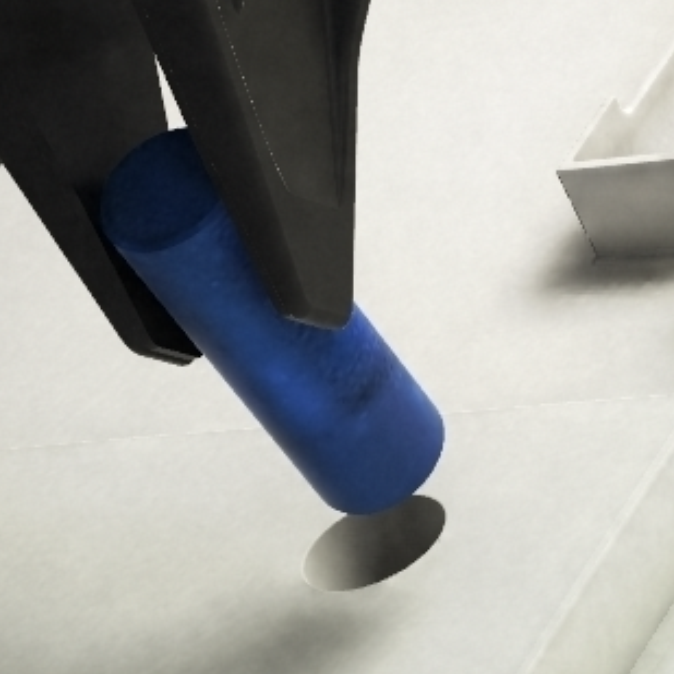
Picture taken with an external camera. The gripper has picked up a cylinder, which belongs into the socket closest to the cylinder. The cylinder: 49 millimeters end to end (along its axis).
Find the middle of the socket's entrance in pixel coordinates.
(373, 541)
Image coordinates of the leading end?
(380, 455)
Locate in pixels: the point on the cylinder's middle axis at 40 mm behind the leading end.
(205, 237)
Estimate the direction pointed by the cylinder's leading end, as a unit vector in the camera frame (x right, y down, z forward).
[0.44, 0.57, 0.70]
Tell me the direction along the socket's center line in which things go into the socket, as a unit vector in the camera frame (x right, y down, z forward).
[0.38, 0.81, 0.45]
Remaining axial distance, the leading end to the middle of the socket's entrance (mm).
14.6 mm
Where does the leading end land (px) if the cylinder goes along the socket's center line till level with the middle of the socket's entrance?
(432, 564)
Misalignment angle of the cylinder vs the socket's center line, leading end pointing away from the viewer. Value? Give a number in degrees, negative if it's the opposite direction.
18
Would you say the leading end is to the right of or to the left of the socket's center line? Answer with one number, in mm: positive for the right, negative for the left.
4.7
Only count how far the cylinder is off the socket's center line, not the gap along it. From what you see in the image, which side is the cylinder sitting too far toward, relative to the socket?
The right
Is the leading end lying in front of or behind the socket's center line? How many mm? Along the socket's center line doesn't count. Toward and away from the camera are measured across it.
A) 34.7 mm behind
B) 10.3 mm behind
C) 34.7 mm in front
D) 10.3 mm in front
D
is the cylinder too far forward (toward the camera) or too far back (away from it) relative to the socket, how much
too far forward, 10.3 mm
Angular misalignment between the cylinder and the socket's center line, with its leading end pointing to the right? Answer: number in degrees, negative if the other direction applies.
9
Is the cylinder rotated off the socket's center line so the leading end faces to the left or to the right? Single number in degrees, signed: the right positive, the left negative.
9
